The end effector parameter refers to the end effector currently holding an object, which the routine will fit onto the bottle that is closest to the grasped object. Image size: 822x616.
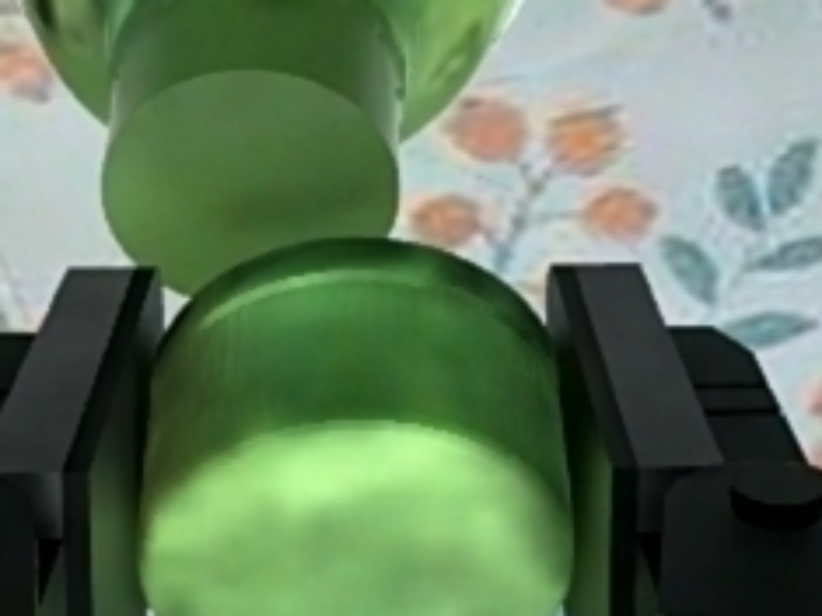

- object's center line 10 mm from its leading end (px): (356, 495)
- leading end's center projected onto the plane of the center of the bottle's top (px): (357, 195)
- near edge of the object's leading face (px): (366, 234)
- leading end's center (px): (356, 388)
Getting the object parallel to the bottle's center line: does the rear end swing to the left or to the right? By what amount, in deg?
0°
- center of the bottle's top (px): (250, 194)
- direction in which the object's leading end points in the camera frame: [-0.02, -0.52, 0.85]
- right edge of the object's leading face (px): (560, 393)
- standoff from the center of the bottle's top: 22.8 mm
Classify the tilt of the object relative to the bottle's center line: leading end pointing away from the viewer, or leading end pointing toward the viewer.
toward
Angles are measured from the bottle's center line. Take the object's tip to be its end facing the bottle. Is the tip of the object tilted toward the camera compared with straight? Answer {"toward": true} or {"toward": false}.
{"toward": true}
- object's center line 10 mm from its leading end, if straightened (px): (356, 490)
